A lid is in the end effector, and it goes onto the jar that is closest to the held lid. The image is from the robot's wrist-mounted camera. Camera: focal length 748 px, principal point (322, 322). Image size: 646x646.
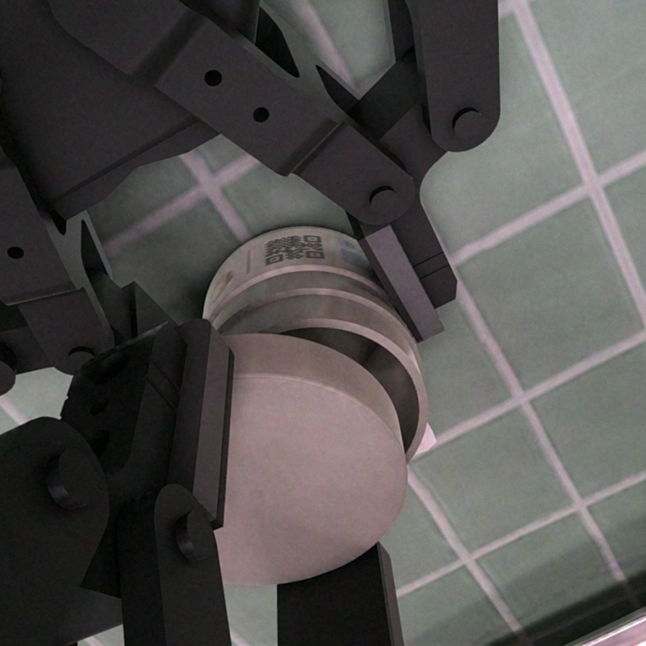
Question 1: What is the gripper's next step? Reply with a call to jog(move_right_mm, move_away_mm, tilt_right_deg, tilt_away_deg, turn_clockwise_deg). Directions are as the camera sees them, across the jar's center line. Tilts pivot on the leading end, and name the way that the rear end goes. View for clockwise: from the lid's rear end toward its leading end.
jog(10.9, 1.0, 1, -7, 0)

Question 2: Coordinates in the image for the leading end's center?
(257, 447)

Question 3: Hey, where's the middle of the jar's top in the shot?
(313, 420)

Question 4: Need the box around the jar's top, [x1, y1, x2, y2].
[195, 318, 428, 509]

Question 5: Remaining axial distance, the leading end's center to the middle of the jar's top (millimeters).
8.5 mm

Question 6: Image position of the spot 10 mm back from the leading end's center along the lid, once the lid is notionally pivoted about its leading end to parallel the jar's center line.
(258, 482)

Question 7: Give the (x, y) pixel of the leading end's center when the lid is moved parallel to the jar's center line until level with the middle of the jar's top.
(257, 420)
